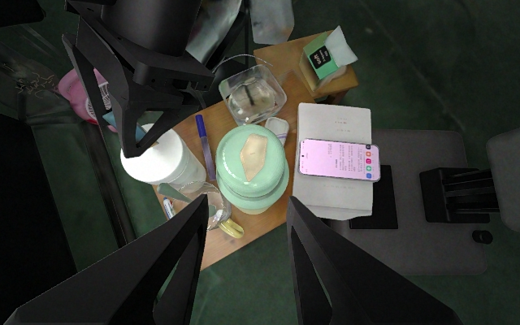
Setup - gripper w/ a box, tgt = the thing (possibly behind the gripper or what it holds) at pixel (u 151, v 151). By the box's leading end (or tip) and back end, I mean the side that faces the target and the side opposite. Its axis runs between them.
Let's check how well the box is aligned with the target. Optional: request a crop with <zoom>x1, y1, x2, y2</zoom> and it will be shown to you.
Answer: <zoom>90, 70, 220, 200</zoom>
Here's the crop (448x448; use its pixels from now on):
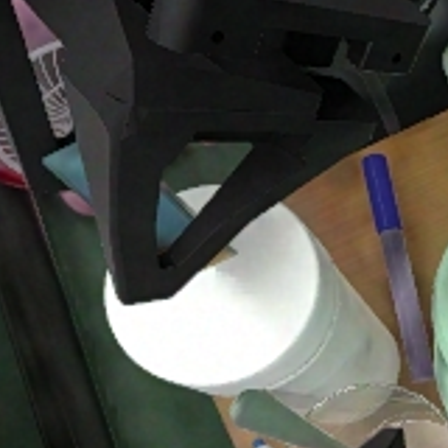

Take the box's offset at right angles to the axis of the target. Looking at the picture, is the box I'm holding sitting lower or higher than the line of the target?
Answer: higher

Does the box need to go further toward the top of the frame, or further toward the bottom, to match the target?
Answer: Further toward the bottom

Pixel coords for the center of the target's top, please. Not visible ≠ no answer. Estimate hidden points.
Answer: (211, 281)

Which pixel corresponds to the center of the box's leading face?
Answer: (166, 223)

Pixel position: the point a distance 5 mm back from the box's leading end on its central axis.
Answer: (158, 217)

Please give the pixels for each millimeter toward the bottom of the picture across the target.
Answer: 2.9

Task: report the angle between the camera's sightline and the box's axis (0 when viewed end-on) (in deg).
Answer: 30

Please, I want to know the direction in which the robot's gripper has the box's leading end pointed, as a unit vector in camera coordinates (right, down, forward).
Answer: [-0.04, 0.19, 0.98]

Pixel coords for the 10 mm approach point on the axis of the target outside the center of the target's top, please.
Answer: (199, 273)

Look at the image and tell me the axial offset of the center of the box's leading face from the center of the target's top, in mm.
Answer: 31.7

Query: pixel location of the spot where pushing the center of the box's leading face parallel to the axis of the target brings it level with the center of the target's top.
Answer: (210, 254)

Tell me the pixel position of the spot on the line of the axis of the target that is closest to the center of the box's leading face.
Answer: (168, 253)
